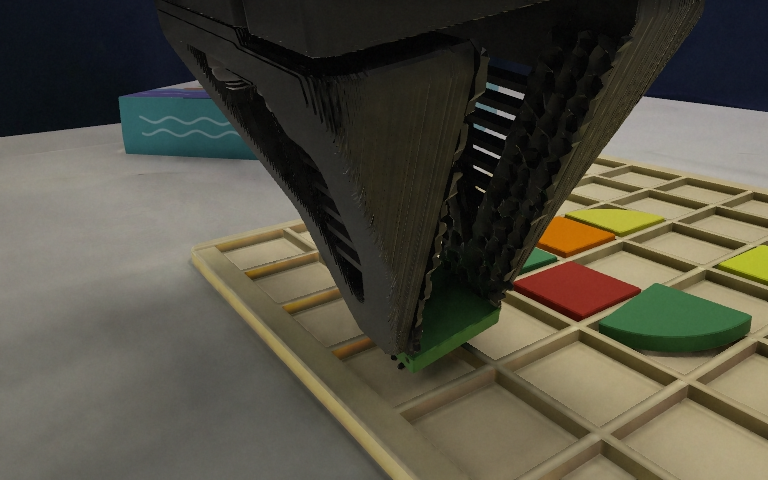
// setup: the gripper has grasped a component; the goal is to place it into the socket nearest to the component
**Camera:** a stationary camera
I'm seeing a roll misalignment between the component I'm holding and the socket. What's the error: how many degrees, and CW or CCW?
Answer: 2° CCW
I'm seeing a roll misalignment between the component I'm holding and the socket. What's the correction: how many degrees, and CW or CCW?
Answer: 2° CW
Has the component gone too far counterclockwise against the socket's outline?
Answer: Yes
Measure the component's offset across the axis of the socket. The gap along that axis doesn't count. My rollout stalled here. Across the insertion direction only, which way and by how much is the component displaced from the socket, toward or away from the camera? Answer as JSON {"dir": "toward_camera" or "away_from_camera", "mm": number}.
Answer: {"dir": "away_from_camera", "mm": 3.1}
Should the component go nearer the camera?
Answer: Yes
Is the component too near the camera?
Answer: No
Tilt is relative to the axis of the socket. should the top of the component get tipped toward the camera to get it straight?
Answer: no
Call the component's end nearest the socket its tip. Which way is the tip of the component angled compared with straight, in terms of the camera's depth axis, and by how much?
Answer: Away from the camera, 18°
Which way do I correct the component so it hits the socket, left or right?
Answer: left
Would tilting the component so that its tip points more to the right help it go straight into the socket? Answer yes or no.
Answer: yes
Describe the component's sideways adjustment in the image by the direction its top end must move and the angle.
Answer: Left, 2°
